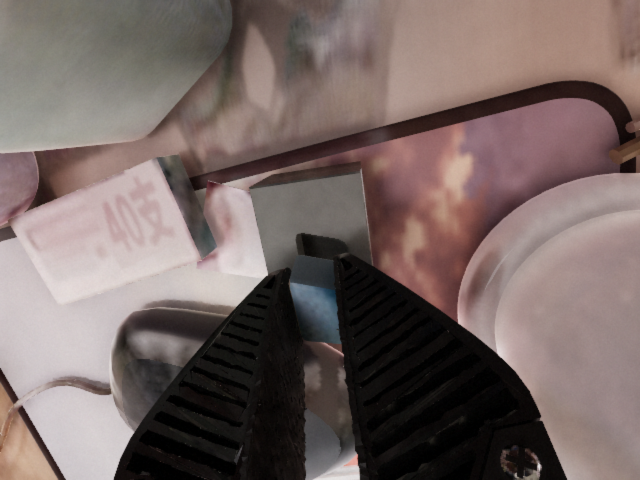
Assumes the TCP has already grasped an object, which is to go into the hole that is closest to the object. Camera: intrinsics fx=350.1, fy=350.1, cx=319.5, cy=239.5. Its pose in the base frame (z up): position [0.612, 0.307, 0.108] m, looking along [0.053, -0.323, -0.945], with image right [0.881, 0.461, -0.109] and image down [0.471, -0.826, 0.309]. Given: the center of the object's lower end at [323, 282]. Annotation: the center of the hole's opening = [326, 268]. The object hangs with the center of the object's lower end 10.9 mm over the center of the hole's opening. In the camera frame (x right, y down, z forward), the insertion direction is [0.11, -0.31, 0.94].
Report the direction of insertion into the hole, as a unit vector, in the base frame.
[0.00, 0.00, -1.00]
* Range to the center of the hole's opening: 11.2 cm
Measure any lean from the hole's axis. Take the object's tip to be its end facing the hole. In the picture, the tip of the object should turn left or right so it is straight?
right
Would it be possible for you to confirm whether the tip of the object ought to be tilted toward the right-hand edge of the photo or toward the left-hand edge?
It ought to be tilted toward the right-hand edge.
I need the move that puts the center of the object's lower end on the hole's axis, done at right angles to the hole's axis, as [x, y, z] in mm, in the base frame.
[0.0, 0.0, 0.0]
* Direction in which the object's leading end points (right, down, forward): [0.08, -0.41, 0.91]
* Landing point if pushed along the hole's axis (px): [326, 268]
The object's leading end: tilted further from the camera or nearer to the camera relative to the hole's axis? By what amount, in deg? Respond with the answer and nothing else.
Nearer, 6°
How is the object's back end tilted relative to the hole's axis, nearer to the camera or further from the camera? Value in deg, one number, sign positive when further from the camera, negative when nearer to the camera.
6
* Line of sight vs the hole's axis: 23°
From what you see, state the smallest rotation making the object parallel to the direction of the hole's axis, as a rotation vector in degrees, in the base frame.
[-5, -5, 0]
